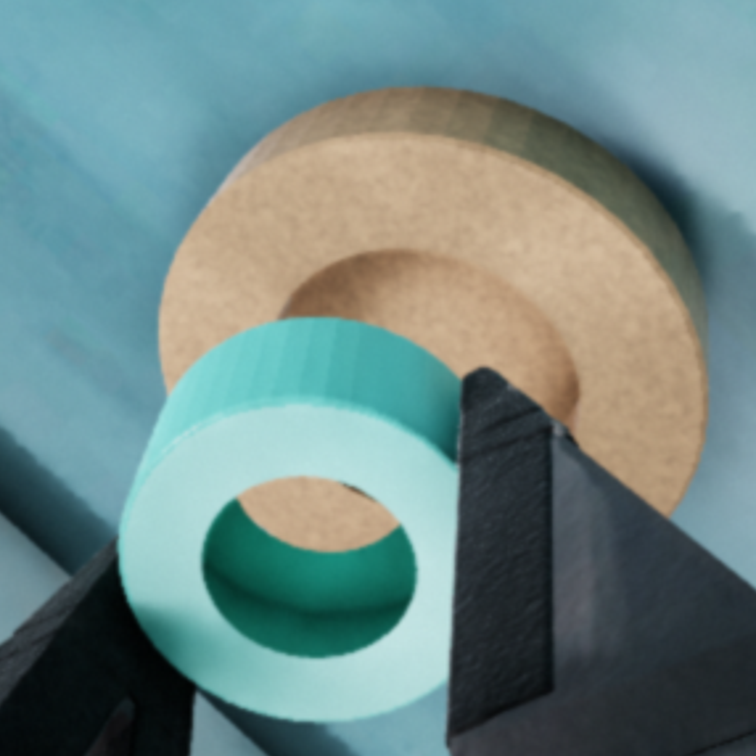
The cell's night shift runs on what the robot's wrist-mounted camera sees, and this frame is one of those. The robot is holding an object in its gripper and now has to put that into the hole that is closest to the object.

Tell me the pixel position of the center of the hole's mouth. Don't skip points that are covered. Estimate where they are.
(419, 388)

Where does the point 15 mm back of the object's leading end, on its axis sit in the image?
(312, 546)

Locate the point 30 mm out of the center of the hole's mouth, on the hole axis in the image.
(372, 528)

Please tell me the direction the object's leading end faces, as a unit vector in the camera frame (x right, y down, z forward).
[0.07, -0.32, 0.95]

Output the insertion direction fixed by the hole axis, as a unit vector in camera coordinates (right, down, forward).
[0.24, -0.40, 0.89]

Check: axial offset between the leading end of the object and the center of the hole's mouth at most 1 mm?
no

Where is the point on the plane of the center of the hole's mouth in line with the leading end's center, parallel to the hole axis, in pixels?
(379, 336)

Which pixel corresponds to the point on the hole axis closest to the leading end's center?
(371, 529)

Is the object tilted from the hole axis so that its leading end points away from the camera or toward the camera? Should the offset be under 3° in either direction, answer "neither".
away

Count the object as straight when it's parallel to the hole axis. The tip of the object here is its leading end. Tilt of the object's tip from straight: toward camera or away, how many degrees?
Away, 8.3°

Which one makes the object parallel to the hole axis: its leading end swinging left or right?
right

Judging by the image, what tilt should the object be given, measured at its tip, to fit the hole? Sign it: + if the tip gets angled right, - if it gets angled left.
7.9°

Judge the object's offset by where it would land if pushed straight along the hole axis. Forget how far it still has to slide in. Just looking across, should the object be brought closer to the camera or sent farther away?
farther away

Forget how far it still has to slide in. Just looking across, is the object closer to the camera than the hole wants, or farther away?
closer
